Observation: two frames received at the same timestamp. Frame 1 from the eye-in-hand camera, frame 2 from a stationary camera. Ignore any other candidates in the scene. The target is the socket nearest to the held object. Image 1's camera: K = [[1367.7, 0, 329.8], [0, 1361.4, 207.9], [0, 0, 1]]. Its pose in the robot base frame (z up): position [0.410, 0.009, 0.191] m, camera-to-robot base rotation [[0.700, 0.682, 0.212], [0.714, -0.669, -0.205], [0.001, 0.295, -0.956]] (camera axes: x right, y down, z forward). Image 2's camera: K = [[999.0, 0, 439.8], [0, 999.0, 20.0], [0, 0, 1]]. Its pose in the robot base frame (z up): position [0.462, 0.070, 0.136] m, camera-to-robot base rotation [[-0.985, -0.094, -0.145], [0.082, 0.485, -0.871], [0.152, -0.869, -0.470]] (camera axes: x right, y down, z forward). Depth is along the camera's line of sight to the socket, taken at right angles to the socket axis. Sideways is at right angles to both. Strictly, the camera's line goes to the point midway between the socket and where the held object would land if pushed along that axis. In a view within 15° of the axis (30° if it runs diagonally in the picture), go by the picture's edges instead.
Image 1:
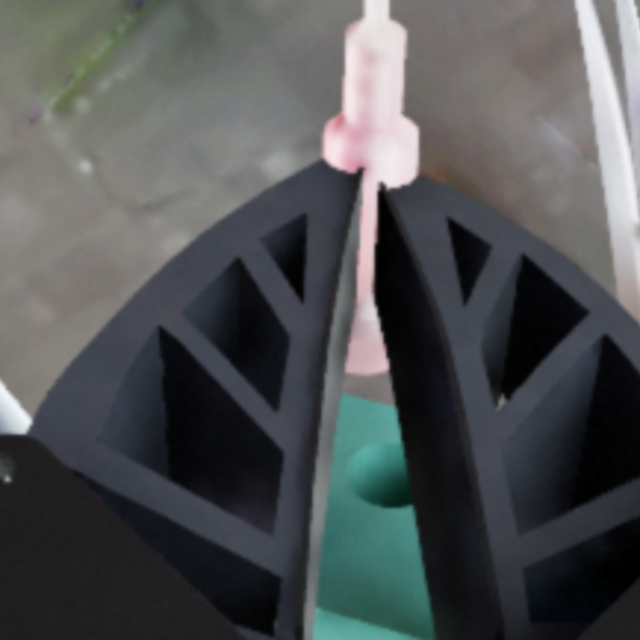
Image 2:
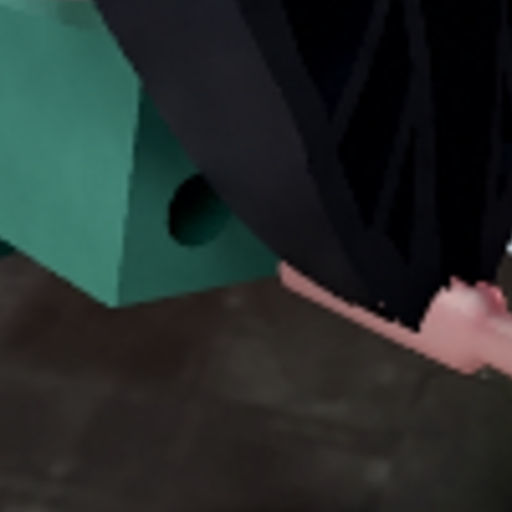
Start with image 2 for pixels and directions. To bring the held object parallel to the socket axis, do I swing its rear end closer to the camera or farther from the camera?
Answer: closer

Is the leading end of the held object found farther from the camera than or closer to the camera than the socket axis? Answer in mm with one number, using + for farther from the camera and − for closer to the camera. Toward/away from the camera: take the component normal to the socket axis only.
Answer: +5.5

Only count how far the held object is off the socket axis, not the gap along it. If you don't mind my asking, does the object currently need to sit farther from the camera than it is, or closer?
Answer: closer
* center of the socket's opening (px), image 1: (390, 474)
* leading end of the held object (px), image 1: (362, 346)
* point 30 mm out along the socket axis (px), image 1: (409, 278)
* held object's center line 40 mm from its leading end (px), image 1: (375, 36)
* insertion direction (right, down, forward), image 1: [-0.05, 0.83, 0.56]
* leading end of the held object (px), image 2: (308, 254)
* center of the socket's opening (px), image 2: (200, 209)
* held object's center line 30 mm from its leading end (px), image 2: (487, 334)
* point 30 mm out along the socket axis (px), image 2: (347, 277)
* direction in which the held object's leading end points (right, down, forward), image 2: [-0.76, -0.15, 0.63]
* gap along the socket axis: 17.3 mm
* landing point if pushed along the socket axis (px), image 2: (229, 218)
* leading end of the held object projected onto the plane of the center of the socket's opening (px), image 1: (354, 453)

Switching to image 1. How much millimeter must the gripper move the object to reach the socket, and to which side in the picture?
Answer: 4.6 mm to the right
